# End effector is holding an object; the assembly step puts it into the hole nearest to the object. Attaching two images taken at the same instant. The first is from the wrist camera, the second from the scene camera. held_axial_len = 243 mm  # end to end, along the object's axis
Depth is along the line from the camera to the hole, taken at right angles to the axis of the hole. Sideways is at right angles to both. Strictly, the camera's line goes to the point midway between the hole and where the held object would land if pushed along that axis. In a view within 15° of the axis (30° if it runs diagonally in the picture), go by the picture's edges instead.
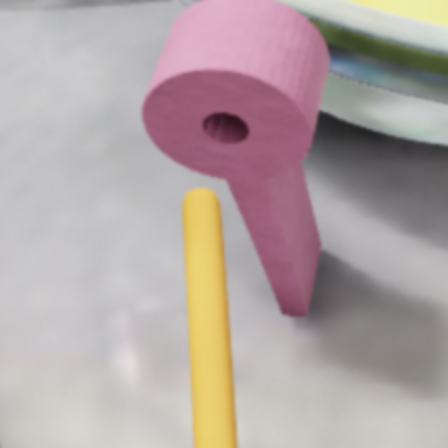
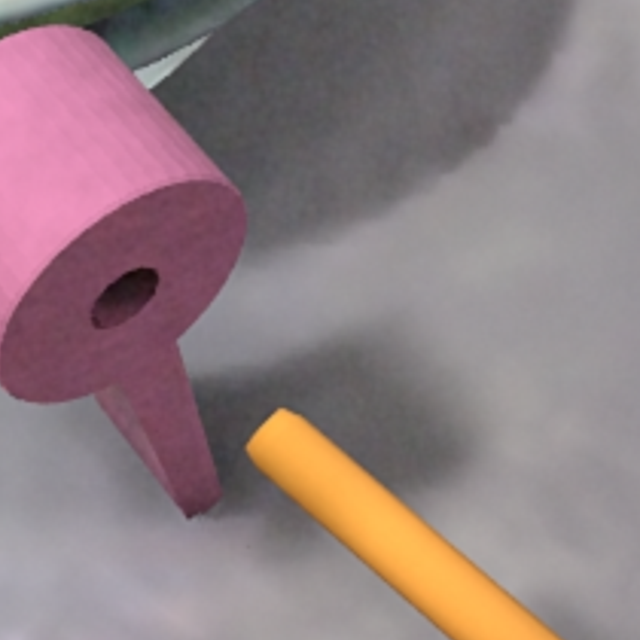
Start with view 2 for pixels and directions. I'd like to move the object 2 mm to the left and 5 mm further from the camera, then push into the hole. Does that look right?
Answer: Not yet. Swing the object's back end 9° to the left and 14° nearer to the camera, pivoting on its leading end. Then make that move, and guide it straight in.
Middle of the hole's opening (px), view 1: (225, 128)
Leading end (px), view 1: (200, 195)
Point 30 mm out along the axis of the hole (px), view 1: (193, 240)
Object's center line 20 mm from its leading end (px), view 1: (206, 292)
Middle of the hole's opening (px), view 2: (124, 298)
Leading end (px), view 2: (263, 428)
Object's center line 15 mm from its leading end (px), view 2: (381, 531)
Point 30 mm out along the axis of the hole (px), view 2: (292, 504)
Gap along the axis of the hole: 24 mm
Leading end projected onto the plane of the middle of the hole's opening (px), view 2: (127, 264)
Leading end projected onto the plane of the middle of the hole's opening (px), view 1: (226, 107)
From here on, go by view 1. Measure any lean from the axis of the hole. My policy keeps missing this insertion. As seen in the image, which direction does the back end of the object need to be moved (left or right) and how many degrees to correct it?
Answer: Left, 16 degrees
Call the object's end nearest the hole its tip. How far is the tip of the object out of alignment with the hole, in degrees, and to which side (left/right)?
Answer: 16 degrees, left
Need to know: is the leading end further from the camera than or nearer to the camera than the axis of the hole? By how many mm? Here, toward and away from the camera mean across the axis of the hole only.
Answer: 6 mm nearer
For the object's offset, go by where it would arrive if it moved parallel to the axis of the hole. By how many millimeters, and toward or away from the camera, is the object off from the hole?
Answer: 6 mm toward the camera.
